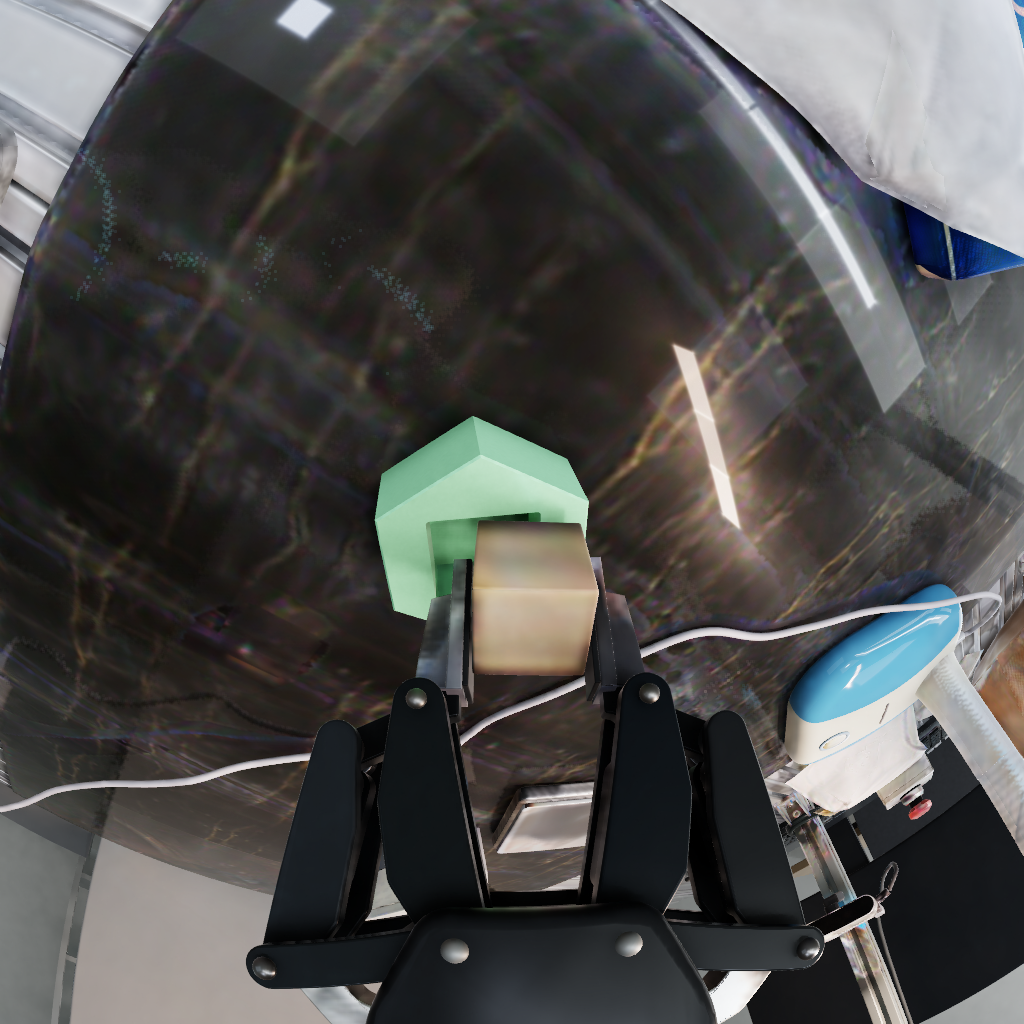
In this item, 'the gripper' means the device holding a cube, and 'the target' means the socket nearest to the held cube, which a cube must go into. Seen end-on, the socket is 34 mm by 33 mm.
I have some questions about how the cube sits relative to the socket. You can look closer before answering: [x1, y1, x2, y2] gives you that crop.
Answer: [340, 420, 640, 720]
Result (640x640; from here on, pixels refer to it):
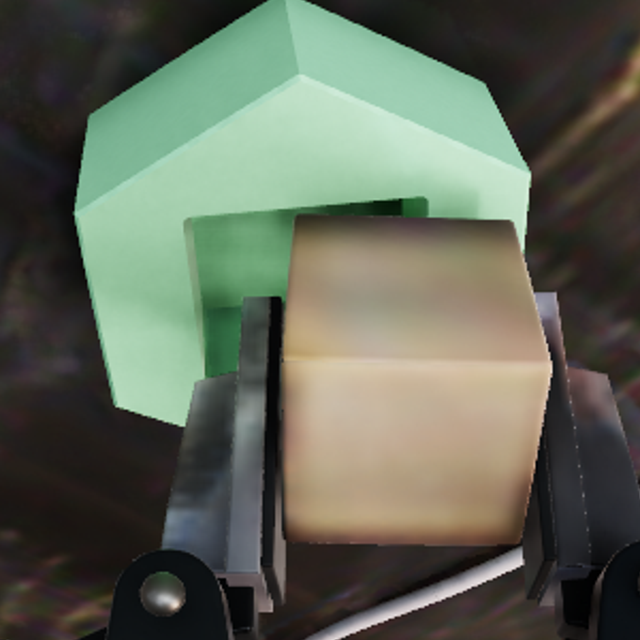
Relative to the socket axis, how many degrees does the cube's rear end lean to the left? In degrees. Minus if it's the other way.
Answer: 6
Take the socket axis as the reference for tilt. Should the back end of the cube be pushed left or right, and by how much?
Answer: Right, 6°
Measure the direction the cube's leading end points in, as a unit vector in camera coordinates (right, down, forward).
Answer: [-0.01, -0.47, 0.88]
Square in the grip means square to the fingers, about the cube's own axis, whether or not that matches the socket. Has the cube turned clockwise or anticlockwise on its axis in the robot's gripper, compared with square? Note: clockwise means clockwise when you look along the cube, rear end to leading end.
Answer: clockwise
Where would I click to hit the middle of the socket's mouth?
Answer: [310, 300]
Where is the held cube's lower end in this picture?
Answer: [399, 303]
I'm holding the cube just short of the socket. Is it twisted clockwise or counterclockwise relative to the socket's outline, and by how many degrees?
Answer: Clockwise, 3 degrees.
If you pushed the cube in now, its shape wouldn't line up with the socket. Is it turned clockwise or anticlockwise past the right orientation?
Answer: It's turned clockwise past it.
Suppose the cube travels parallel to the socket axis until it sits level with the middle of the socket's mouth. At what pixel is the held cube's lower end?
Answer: [395, 289]
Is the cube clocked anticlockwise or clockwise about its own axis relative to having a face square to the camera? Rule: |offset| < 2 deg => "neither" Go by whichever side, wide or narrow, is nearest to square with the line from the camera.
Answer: clockwise
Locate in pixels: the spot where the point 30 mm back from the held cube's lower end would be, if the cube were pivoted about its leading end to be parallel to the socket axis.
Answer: [439, 456]
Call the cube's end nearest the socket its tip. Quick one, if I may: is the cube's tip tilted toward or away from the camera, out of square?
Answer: Away
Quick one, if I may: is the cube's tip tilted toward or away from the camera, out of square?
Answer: Away
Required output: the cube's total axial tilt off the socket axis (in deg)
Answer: 9 deg
